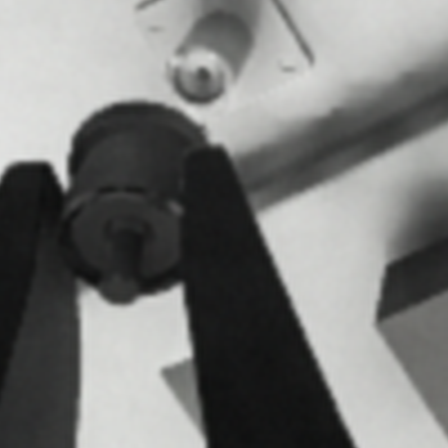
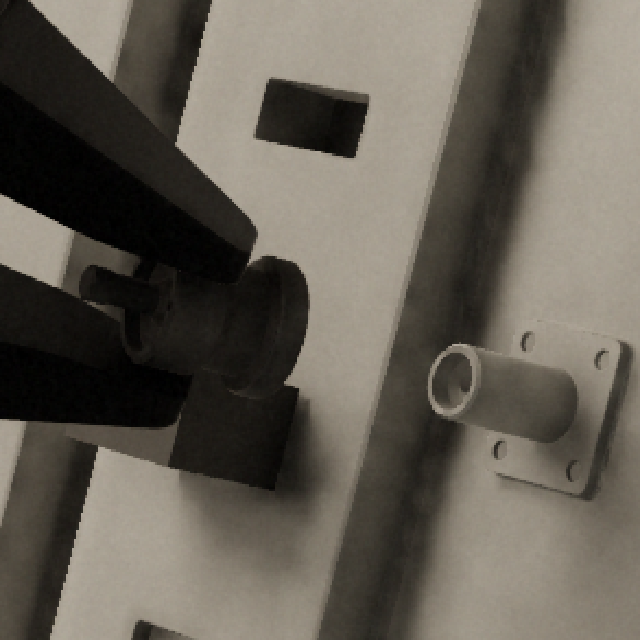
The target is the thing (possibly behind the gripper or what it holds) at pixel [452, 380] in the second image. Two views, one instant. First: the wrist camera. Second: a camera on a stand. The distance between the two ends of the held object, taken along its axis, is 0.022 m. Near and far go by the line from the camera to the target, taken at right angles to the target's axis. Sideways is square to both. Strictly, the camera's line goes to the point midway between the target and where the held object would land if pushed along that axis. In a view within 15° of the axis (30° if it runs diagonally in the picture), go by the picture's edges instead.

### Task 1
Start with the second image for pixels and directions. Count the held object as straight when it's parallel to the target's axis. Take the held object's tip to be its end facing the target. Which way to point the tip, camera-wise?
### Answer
Away from the camera.

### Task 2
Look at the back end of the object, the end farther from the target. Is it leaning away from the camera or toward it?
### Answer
Away

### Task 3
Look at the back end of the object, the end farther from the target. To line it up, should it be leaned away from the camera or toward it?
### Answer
Toward it
